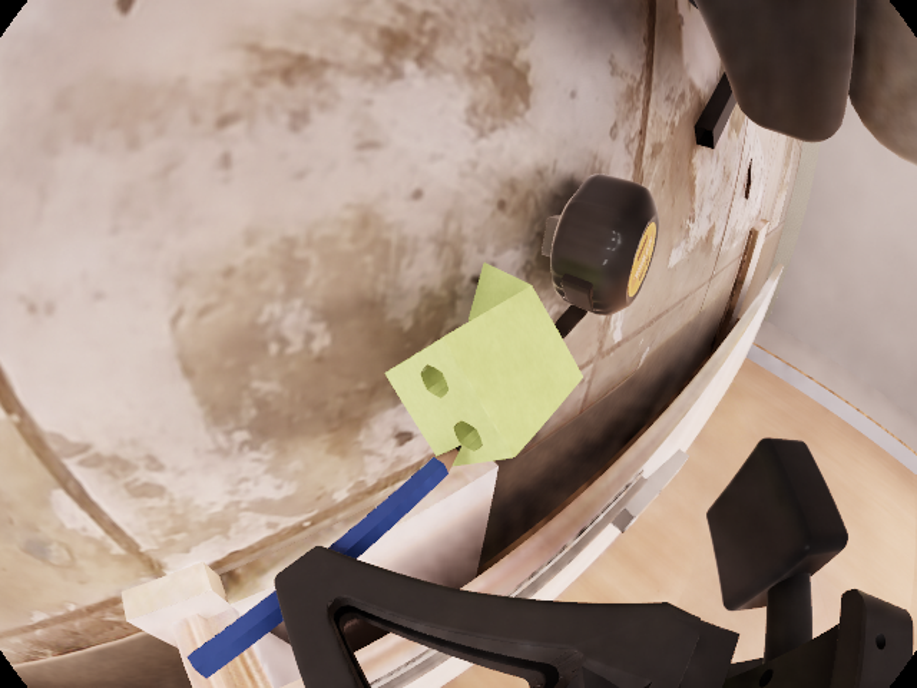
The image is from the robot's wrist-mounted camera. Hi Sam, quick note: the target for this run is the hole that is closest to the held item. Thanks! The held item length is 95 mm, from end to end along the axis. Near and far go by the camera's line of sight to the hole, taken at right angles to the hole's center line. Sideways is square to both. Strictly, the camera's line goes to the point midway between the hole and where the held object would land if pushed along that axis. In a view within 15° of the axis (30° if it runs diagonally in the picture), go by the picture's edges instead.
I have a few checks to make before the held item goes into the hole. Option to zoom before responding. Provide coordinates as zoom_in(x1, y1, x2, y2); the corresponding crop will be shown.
zoom_in(370, 410, 520, 560)
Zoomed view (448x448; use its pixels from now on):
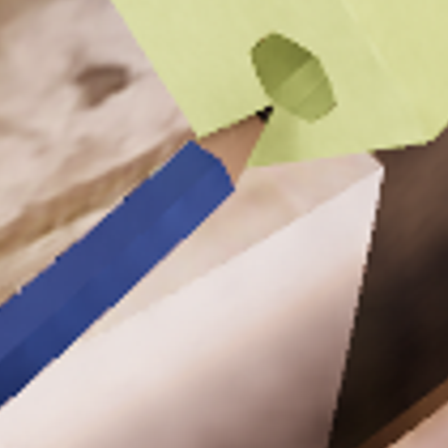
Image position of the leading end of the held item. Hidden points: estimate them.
[274, 105]
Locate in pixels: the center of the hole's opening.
[292, 78]
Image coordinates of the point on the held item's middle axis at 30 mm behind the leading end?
[67, 296]
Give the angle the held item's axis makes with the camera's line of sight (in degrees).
56°
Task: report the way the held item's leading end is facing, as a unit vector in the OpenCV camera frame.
[0.60, -0.41, 0.68]
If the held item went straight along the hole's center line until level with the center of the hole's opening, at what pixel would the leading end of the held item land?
[286, 94]
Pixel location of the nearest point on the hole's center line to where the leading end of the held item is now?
[280, 89]
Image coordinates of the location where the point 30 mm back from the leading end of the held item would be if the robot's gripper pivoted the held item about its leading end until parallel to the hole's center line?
[61, 289]
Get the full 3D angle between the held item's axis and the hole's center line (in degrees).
2°
